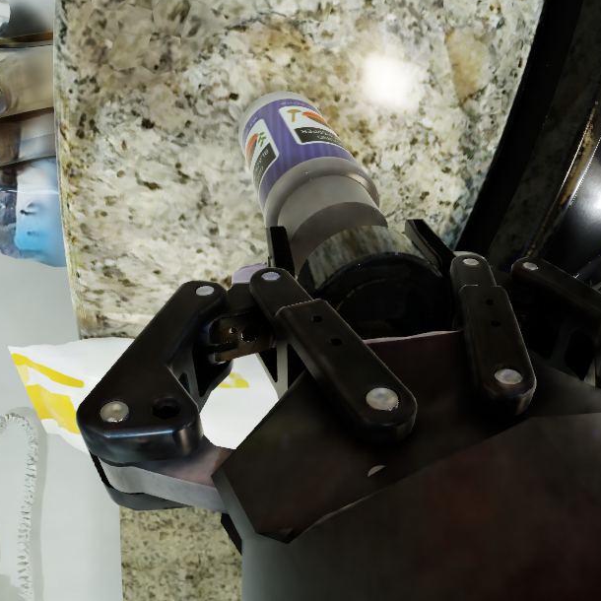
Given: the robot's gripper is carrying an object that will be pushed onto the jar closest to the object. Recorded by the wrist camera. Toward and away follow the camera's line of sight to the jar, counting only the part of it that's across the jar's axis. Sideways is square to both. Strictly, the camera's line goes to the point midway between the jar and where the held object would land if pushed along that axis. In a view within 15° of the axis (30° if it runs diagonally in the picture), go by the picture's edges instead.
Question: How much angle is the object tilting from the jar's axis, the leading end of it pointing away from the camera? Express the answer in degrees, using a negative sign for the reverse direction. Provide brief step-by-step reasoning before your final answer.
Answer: If it were straight, the object would be seen about 49° from end-on
It's seen about 32° from end-on
Its rear end leans 49 - 32 = 17° nearer to the camera, so its leading end points further from the camera
=> 17
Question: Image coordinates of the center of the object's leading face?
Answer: (363, 290)
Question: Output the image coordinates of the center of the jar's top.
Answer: (340, 247)
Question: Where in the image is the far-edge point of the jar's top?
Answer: (356, 280)
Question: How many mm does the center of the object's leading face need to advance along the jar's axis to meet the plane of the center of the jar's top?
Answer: 23.1 mm
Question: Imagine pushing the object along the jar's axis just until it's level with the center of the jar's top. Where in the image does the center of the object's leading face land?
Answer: (341, 246)
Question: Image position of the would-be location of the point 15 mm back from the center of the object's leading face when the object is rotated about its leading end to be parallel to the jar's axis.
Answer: (379, 323)
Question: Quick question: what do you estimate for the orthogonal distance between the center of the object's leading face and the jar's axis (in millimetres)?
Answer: 0.6
